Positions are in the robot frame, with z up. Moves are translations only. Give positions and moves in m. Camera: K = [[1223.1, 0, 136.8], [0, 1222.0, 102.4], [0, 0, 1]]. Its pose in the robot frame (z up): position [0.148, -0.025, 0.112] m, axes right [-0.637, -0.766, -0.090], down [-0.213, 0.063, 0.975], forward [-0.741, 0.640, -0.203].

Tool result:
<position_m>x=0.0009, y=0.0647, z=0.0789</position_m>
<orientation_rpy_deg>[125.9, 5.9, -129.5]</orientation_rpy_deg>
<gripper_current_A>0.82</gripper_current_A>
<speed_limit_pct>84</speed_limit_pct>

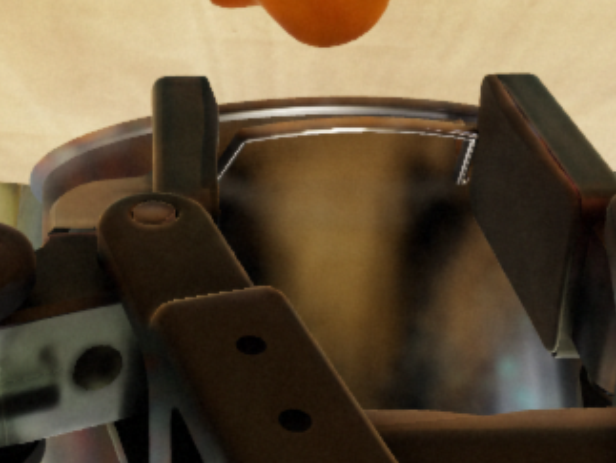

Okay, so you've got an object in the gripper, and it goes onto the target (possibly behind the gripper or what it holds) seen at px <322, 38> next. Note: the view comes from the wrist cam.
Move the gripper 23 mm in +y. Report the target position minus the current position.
x=0.0000, y=0.0230, z=0.0000
